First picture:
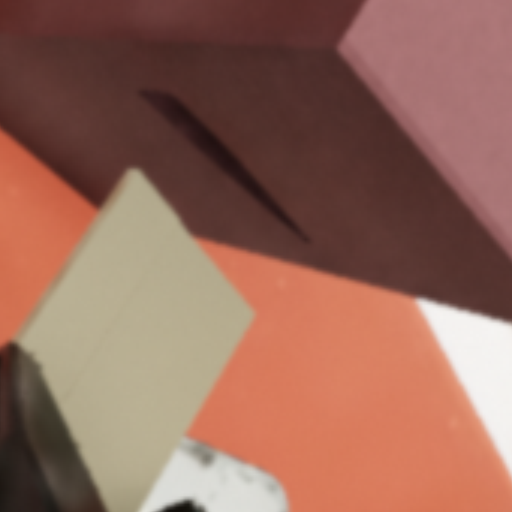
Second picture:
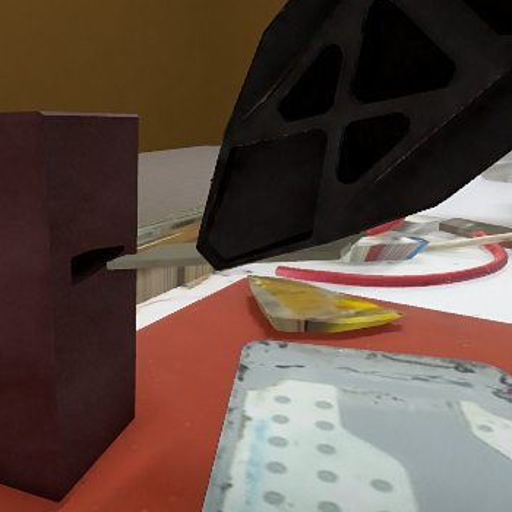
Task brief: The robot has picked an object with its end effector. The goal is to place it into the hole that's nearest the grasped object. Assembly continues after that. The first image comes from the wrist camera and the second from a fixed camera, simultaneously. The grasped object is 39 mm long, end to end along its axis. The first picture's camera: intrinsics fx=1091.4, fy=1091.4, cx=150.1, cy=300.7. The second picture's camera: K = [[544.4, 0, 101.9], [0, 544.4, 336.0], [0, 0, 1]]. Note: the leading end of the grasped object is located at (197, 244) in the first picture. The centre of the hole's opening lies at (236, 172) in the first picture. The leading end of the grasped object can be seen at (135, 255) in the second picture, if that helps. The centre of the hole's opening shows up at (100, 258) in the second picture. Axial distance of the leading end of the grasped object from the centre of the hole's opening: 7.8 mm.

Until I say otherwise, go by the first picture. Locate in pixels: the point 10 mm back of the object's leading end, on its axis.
(139, 337)
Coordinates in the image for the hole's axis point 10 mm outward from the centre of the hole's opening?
(177, 266)
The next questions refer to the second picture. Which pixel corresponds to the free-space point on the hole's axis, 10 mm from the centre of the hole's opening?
(147, 263)
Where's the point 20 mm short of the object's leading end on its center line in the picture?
(234, 249)
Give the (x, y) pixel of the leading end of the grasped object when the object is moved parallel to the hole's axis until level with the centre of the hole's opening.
(98, 251)
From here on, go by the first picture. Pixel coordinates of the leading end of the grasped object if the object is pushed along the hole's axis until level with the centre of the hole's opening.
(243, 170)
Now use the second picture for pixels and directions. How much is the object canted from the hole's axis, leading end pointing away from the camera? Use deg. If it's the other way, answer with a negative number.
10.3
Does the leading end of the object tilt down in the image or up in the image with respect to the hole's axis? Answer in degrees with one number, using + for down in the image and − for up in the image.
7.4
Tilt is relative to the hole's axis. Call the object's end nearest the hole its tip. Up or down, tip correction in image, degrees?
Up 7.4°
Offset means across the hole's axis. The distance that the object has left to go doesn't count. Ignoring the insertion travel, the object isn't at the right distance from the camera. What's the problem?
It's too close to the camera.
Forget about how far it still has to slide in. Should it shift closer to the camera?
No
